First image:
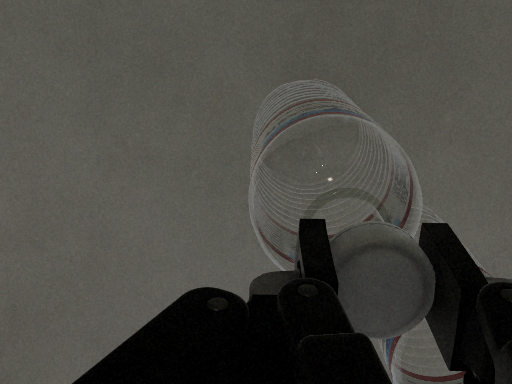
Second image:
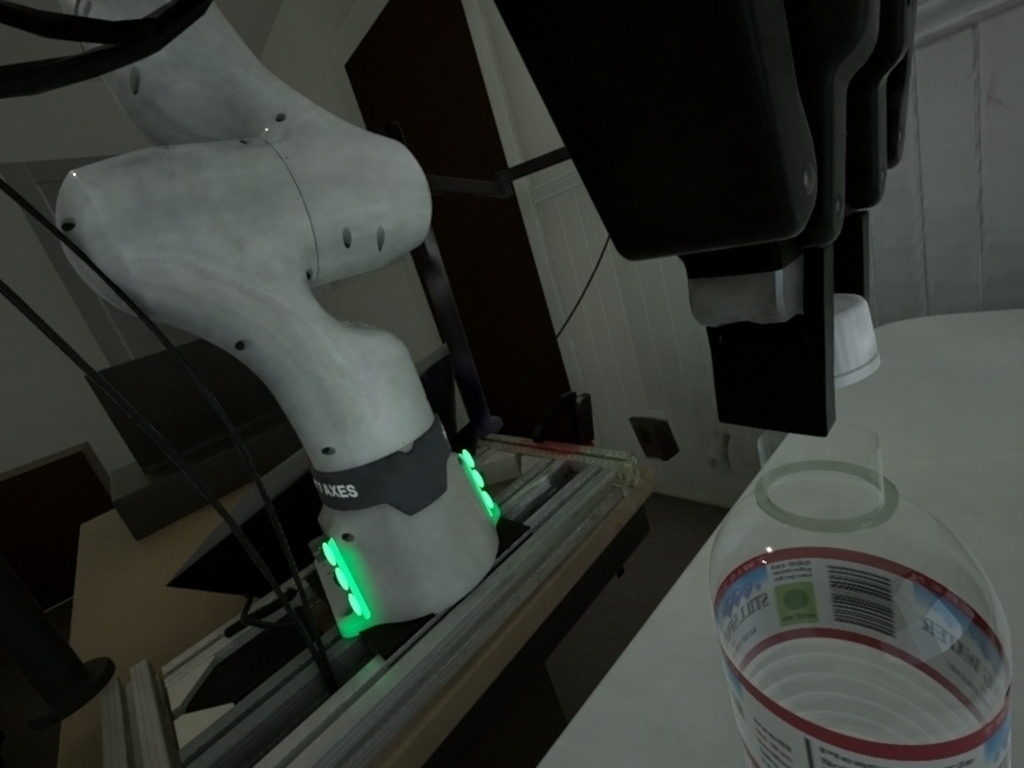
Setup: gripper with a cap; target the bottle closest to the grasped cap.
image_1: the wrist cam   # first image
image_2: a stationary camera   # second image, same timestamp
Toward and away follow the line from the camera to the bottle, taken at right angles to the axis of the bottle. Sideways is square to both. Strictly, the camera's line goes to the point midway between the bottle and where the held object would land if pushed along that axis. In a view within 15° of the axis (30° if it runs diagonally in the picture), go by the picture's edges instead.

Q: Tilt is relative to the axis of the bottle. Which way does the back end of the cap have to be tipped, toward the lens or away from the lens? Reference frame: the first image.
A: Away from the lens
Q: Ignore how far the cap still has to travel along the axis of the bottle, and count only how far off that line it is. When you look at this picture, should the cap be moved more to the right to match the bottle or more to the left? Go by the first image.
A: left
